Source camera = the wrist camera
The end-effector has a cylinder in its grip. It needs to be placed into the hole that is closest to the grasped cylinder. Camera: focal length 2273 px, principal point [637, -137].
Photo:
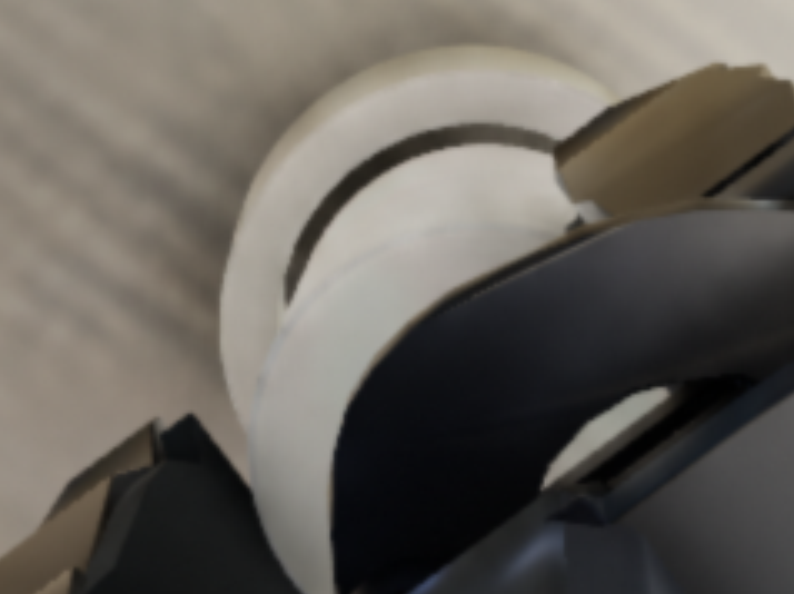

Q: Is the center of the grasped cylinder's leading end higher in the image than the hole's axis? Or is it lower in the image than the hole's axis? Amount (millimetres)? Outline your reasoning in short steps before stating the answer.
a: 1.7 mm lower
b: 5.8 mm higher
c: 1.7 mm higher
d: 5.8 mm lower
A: Leading end at [485, 332], hole at [477, 321]
Gap along the axis ≈ 10.2 mm
Pushed straight in, it lands at [477, 299]
Its miss has a component of 21.2 px up in the image
Scale that way ≈ 12.27 px/mm
Offset = 21.2 / 12.27 = 1.7 mm
Answer: c
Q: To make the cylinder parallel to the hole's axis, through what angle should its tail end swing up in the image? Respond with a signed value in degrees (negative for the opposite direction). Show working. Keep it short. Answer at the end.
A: Leading end at [485, 332]
10 mm back along its center line: [482, 366]
If it were straight, that would be at [493, 368]
The difference has a component of 1.7 px up in the image
At about 13.76 px/mm, that's 1.7 / 13.76 = 0.1 mm
Its tail end leans asin(0.1 / 10) = 1° that way, so its leading end points down in the image
Answer: -1
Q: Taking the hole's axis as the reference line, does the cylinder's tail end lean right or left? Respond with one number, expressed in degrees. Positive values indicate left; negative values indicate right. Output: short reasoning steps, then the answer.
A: Leading end at [485, 332]
10 mm back along its center line: [482, 366]
If it were straight, that would be at [493, 368]
The difference has a component of 10.8 px left
At about 13.95 px/mm, that's 10.8 / 13.95 = 0.8 mm
Its tail end leans asin(0.8 / 10) = 5° that way, so its leading end points right
Answer: +5
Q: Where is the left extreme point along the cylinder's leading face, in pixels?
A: [294, 334]
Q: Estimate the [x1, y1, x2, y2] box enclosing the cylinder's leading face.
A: [294, 143, 674, 519]
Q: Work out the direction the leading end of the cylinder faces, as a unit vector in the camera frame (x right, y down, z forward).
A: [-0.05, -0.04, 1.00]
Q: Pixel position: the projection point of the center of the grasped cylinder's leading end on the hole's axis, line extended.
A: [485, 354]
